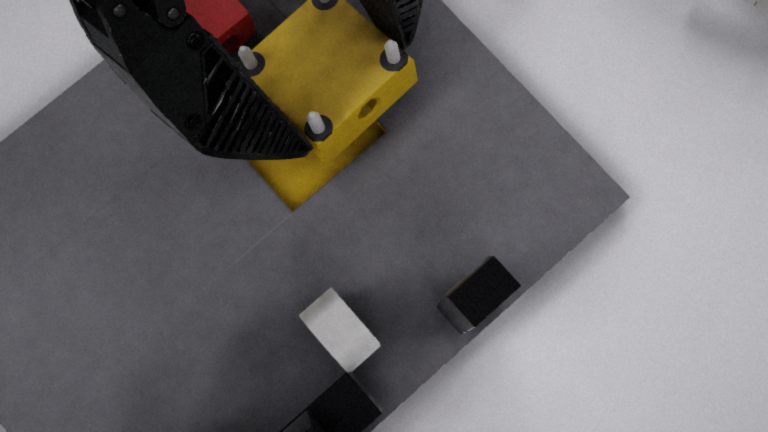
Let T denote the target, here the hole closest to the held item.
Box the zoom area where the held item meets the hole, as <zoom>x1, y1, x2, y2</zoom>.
<zoom>90, 0, 500, 410</zoom>
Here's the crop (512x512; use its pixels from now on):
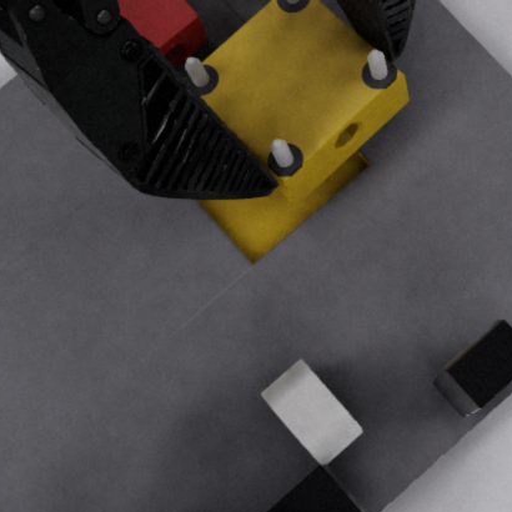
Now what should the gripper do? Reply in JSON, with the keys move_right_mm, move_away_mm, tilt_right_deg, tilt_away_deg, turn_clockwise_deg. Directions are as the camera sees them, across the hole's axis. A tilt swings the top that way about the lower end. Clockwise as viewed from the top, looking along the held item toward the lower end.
{"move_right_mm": -15.7, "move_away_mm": -9.7, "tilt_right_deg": 4, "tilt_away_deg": -8, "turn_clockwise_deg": 3}
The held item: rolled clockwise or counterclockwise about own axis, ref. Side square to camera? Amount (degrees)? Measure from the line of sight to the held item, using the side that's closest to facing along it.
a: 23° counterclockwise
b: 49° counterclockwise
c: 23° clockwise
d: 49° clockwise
a
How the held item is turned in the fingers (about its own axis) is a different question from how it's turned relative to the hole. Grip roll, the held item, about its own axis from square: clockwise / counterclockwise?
clockwise
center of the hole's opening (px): [261, 156]
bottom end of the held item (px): [301, 107]
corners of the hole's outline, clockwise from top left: [150, 150], [270, 51], [373, 163], [252, 266]
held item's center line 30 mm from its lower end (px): [281, 57]
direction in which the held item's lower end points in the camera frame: [0.12, 0.30, 0.95]
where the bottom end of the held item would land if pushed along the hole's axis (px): [303, 113]
